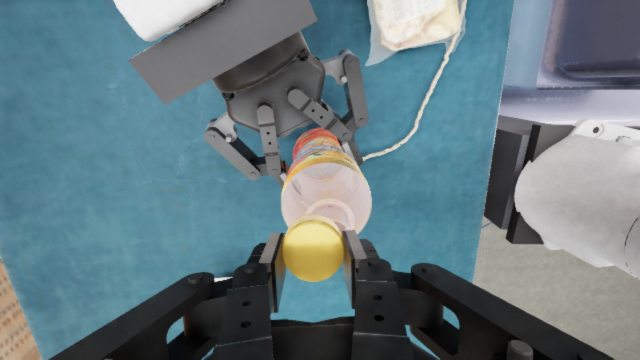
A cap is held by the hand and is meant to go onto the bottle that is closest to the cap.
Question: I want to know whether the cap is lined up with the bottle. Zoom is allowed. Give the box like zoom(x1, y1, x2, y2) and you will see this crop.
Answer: zoom(240, 170, 380, 310)
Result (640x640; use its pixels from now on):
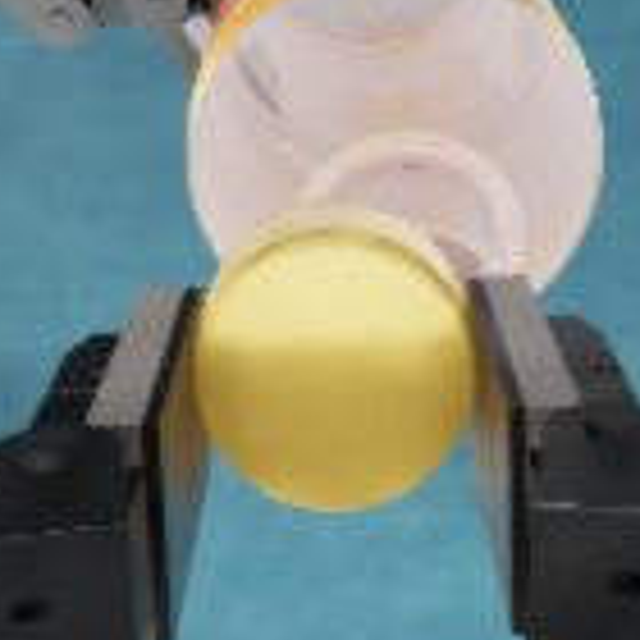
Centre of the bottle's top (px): (414, 314)
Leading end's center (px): (335, 327)
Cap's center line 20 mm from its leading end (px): (336, 373)
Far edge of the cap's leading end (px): (342, 455)
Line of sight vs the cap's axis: 13°
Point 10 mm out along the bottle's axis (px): (419, 356)
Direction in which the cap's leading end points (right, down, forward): [-0.03, -0.03, 1.00]
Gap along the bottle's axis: 7 mm
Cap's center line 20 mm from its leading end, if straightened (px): (334, 424)
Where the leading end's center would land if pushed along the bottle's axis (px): (335, 298)

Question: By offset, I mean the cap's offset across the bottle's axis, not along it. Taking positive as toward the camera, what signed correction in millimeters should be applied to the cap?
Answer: -3 mm

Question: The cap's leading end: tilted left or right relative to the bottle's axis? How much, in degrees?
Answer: Left, 1°

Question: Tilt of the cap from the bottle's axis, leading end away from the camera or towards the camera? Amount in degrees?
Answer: Away, 16°
